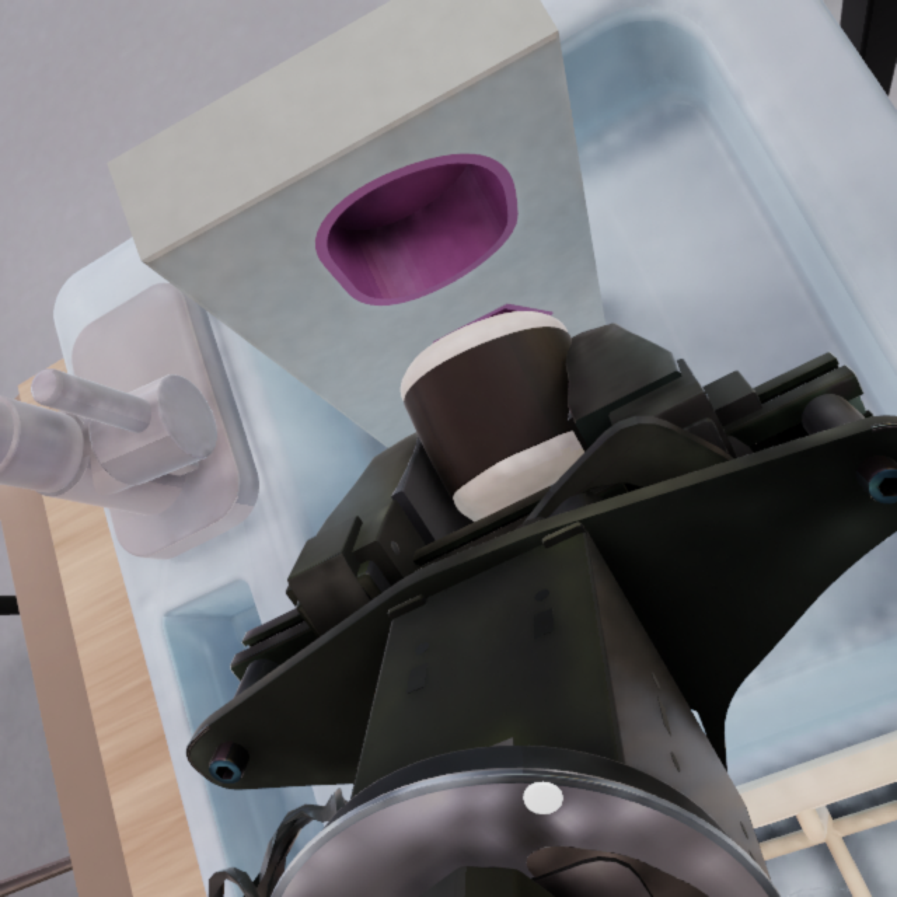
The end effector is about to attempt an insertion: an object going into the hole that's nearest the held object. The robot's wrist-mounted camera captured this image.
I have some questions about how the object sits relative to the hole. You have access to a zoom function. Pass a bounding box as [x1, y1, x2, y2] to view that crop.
[140, 0, 630, 490]
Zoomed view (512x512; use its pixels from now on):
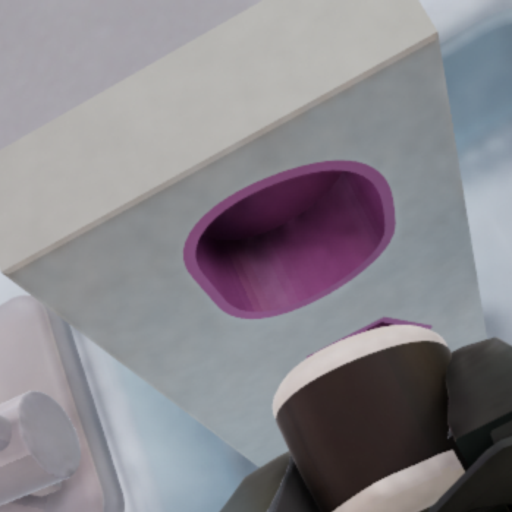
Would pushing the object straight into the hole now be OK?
No. Shift the object 1.9 mm farther from the camera. Then guide it straight in.
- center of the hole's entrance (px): (293, 245)
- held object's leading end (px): (350, 367)
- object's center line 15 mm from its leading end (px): (383, 435)
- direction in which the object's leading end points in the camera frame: [-0.39, -0.87, 0.29]
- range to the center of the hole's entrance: 18.2 cm
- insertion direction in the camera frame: [-0.39, -0.87, 0.31]
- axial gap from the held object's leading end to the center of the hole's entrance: 30.3 mm
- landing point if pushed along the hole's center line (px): (290, 241)
